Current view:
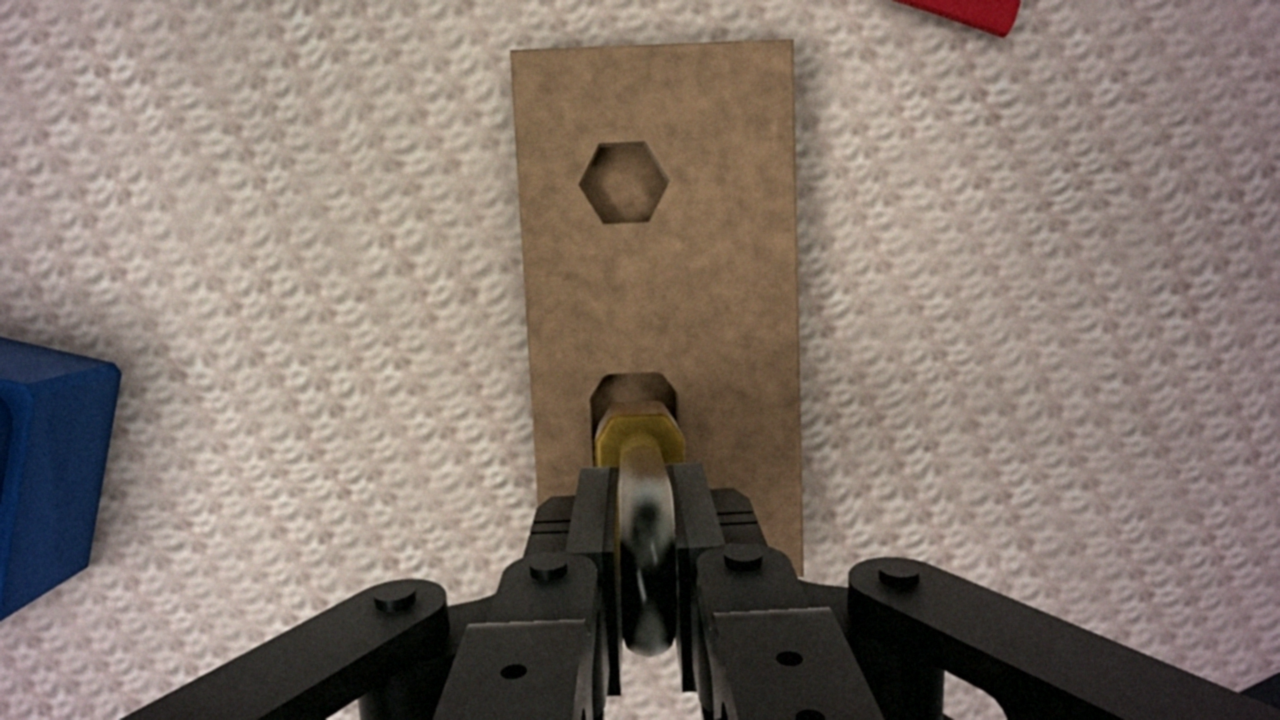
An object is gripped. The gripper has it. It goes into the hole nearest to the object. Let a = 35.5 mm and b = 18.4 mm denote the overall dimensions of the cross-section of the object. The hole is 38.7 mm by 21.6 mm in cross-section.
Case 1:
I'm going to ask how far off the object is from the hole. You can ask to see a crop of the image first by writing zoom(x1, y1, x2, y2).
zoom(340, 150, 910, 720)
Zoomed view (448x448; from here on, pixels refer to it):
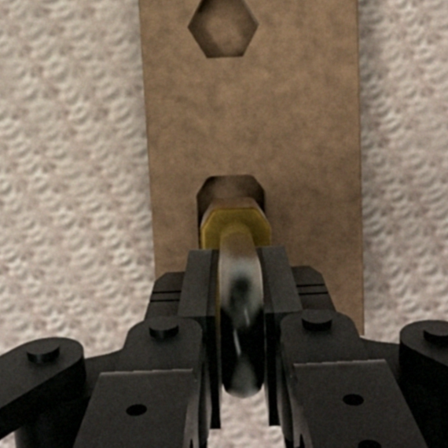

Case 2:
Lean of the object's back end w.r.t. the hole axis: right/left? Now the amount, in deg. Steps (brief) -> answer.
Leading end at [234, 255]
50 mm back along its center line: [238, 291]
If it were straight, that would be at [240, 311]
The difference has a component of 2.4 px left
At about 4.3 px/mm, that's 2.4 / 4.3 = 0.6 mm
Its back end leans asin(0.6 / 50) = 1° that way, so its leading end points right
=> Left, 1 degree

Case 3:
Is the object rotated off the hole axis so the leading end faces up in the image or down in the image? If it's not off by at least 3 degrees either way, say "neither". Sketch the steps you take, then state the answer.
Leading end at [234, 255]
50 mm back along its center line: [238, 291]
If it were straight, that would be at [240, 311]
The difference has a component of 19.8 px up in the image
At about 4.15 px/mm, that's 19.8 / 4.15 = 4.8 mm
Its back end leans asin(4.8 / 50) = 6° that way, so its leading end points down in the image
=> Down

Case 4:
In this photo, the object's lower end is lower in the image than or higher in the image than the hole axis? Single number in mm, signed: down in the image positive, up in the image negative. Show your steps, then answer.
Leading end at [234, 255], hole at [232, 236]
Gap along the axis ≈ 5.2 mm
Pushed straight in, it lands at [234, 251]
Its miss has a component of 14.4 px down in the image
Scale that way ≈ 3.14 px/mm
Offset = 14.4 / 3.14 = 4.6 mm
=> 4.6

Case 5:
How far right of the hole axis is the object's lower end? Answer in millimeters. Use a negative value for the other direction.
0.4

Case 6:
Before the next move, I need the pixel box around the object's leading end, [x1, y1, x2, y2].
[203, 196, 265, 313]

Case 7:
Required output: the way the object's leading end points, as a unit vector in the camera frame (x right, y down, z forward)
[-0.02, -0.04, 1.00]

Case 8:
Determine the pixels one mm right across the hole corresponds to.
3.2
